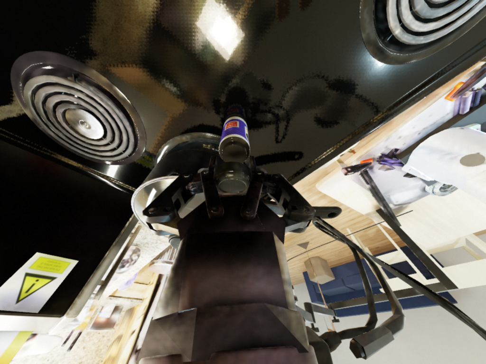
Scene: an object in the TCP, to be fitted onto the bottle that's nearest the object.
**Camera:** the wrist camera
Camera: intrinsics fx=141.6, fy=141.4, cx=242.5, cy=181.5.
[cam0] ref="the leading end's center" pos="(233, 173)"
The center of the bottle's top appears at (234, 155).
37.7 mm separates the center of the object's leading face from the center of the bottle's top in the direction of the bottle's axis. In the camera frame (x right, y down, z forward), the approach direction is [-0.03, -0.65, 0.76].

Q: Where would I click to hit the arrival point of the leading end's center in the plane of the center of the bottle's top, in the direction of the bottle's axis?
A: (233, 157)
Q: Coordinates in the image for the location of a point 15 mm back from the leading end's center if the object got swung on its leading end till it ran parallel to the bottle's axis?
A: (232, 182)
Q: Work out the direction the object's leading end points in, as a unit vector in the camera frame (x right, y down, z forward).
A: [-0.01, -0.83, 0.56]
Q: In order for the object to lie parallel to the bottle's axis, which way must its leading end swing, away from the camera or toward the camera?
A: away
